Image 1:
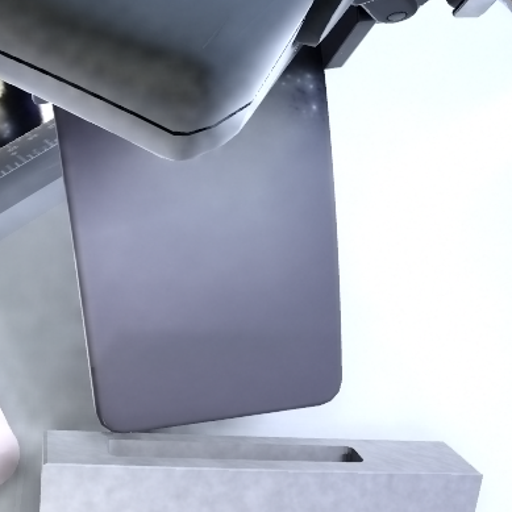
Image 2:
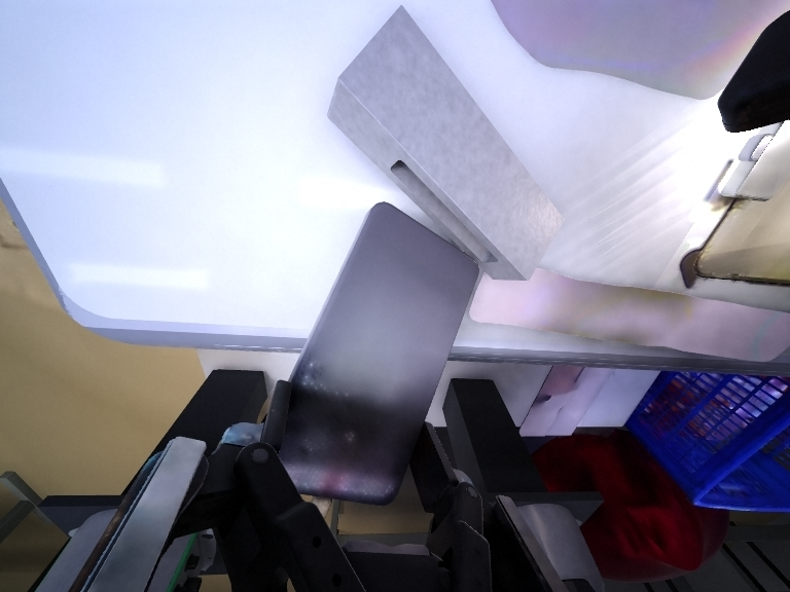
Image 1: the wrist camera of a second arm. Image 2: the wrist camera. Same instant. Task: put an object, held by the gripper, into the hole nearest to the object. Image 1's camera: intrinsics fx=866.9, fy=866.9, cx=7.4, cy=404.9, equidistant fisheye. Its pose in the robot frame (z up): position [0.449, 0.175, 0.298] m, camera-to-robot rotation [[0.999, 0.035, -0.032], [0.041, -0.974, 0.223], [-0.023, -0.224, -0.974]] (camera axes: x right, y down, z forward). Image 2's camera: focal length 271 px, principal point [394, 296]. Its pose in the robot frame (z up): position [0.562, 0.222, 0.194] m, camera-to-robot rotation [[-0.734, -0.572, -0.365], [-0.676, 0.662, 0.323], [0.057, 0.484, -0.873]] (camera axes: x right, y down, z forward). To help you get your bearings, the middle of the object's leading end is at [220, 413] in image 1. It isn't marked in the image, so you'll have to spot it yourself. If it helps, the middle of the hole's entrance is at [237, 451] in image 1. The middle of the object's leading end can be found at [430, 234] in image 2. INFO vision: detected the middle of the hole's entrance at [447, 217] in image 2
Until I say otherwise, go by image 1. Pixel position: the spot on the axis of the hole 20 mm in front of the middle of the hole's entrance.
[244, 387]

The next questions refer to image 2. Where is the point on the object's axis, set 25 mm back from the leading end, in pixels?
[415, 271]

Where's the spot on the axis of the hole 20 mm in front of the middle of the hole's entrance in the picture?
[428, 246]

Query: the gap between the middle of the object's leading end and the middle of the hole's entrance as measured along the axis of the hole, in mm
6.8

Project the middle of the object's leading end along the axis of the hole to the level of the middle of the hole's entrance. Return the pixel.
[436, 225]

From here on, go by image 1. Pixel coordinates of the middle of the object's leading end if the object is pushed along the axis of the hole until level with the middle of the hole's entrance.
[218, 434]

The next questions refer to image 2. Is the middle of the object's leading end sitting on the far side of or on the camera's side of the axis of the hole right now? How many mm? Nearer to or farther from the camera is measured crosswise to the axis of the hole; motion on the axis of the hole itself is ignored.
14.8 mm to the far side

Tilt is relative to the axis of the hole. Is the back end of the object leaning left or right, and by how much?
Right, 11°

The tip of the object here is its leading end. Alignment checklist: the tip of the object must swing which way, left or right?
right

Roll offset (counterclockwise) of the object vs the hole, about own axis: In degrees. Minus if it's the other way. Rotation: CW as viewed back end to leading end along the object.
1
